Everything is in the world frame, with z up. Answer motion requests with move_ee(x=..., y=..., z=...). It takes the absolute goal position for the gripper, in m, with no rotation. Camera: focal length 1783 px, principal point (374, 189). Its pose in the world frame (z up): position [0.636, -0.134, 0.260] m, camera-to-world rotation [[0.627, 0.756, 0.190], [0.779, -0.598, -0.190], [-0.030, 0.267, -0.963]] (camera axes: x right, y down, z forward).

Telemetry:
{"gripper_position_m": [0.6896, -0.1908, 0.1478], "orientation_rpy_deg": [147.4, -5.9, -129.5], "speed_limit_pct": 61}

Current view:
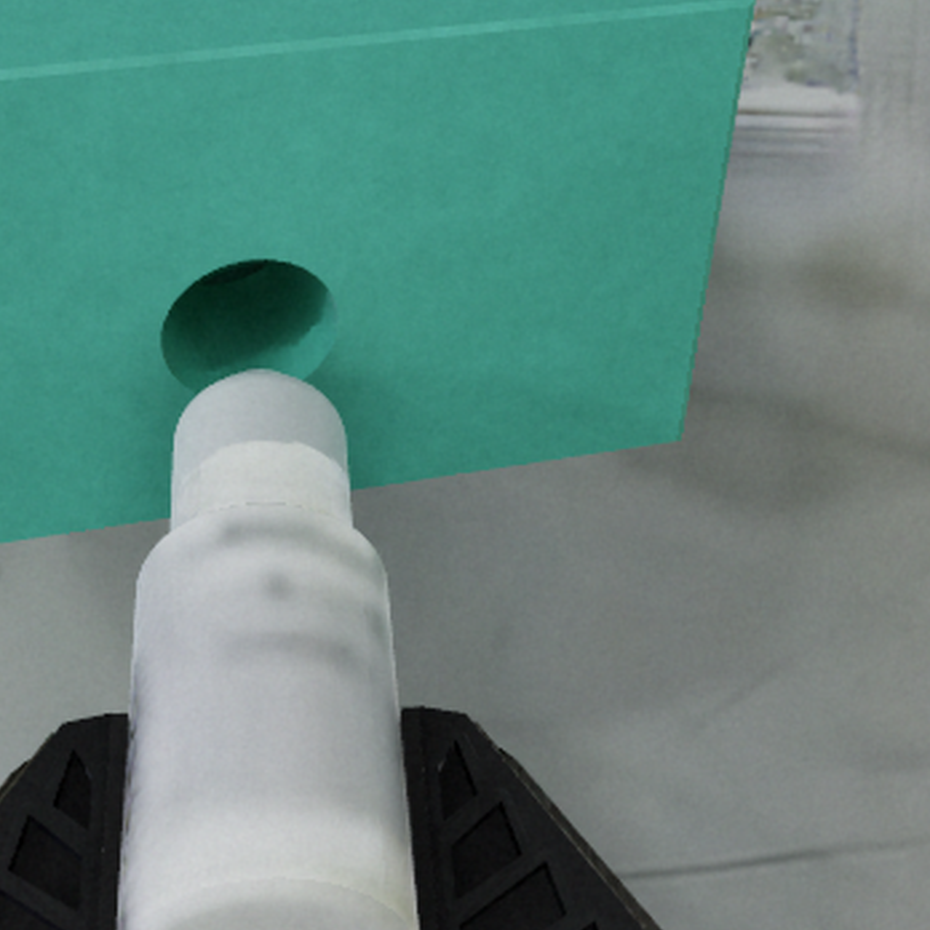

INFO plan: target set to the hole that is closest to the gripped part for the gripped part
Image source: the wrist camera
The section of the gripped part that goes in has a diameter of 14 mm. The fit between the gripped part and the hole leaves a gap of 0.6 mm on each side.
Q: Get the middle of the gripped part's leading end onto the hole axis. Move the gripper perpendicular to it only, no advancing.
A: move_ee(x=0.6863, y=-0.1881, z=0.1493)
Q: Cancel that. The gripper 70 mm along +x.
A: move_ee(x=0.7596, y=-0.1908, z=0.1478)
